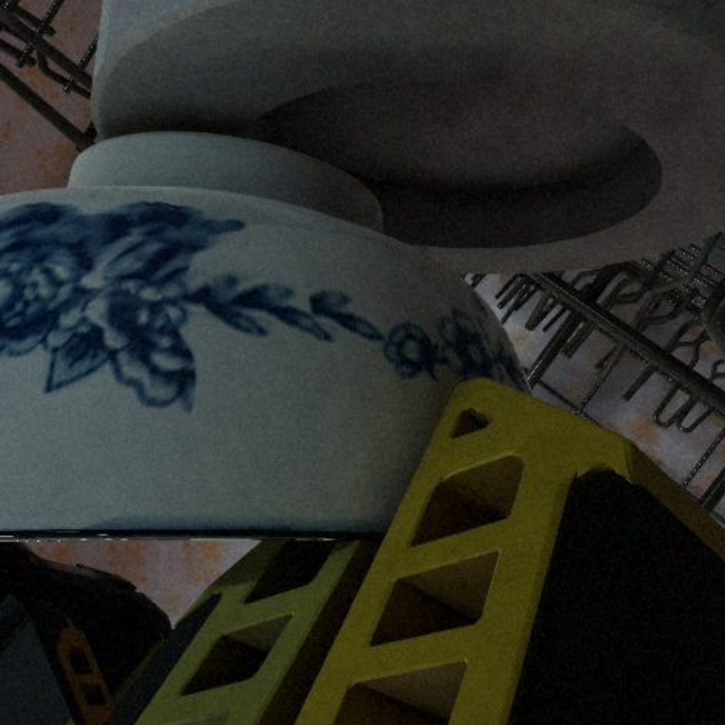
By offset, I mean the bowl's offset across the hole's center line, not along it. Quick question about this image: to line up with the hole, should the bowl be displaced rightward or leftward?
It should be displaced rightward.

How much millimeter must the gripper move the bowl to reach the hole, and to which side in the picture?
36 mm to the right

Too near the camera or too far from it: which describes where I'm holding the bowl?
Too far from it.

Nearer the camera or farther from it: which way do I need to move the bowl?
Nearer the camera.
